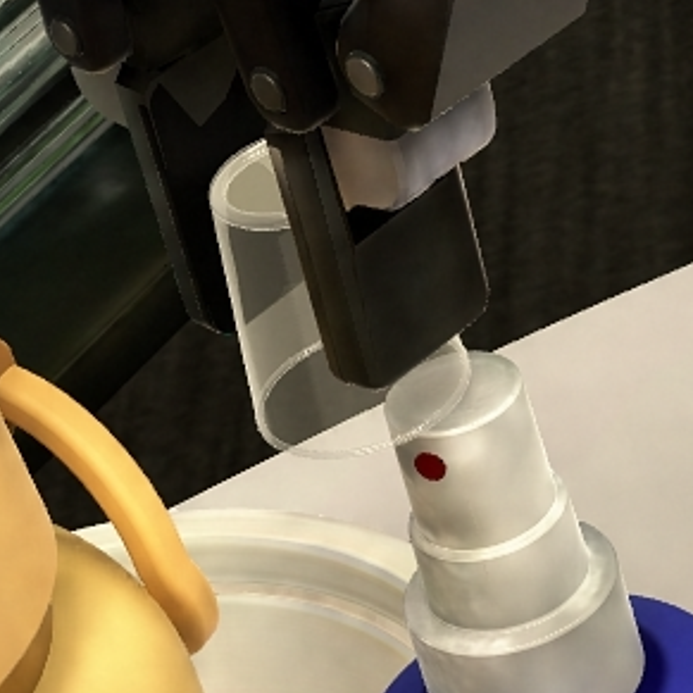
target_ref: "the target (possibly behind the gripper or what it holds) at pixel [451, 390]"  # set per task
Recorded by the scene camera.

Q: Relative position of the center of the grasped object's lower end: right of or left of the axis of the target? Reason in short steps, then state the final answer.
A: Leading end at (363, 392), target at (451, 390)
Gap along the axis ≈ 1.4 mm
Pushed straight on, it lands at (366, 401)
Its miss has a component of 84.9 px left
Scale that way ≈ 8.11 px/mm
Offset = 84.9 / 8.11 = 10.5 mm
Answer: Left

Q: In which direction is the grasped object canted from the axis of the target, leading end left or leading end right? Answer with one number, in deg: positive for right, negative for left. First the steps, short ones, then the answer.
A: Leading end at (363, 392)
10 mm back along its center line: (342, 327)
If it were straight, that would be at (342, 327)
The difference has a component of 0.1 px left
At about 8.17 px/mm, that's 0.1 / 8.17 = 0.0 mm
Its tail end leans asin(0.0 / 10) = 0° that way
Answer: 0

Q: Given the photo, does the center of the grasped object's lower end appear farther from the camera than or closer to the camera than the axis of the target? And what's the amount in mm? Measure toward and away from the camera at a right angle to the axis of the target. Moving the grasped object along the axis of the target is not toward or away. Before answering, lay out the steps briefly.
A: Leading end at (363, 392), target at (451, 390)
Gap along the axis ≈ 1.4 mm
Pushed straight on, it lands at (366, 401)
Its miss has a component of 14.7 px farther from the camera
Scale that way ≈ 4.46 px/mm
Offset = 14.7 / 4.46 = 3.3 mm
Answer: Farther, 3.3 mm

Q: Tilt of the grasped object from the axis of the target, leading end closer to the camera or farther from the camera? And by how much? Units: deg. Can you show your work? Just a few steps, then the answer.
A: Leading end at (363, 392)
10 mm back along its center line: (342, 327)
If it were straight, that would be at (342, 327)
The difference has a component of 0.1 px closer to the camera
At about 4.33 px/mm, that's 0.1 / 4.33 = 0.0 mm
Its tail end leans asin(0.0 / 10) = 0° that way
Answer: 0°
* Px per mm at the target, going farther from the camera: 4.5
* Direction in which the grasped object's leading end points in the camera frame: [0.29, 0.82, 0.49]
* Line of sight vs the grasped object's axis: 57°
